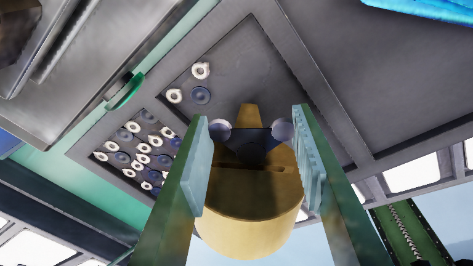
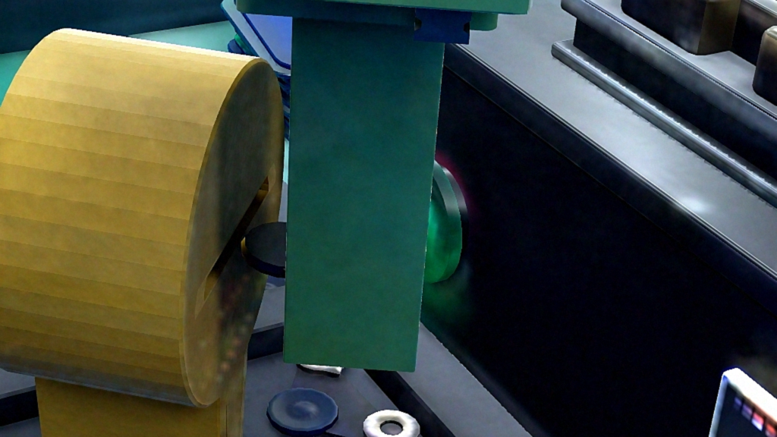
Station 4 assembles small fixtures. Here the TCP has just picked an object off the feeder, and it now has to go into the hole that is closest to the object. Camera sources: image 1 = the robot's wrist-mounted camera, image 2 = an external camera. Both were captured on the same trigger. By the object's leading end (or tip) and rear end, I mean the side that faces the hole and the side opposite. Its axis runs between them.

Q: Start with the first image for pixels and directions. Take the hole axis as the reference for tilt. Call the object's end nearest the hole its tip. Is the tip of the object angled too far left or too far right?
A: Too far right

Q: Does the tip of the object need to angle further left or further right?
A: Further left

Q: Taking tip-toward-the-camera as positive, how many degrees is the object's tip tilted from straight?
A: 4 degrees

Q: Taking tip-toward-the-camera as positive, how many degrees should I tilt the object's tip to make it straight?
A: -4 degrees

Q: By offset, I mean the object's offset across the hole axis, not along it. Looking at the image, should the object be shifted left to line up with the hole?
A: Yes

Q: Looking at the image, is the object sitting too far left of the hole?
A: No
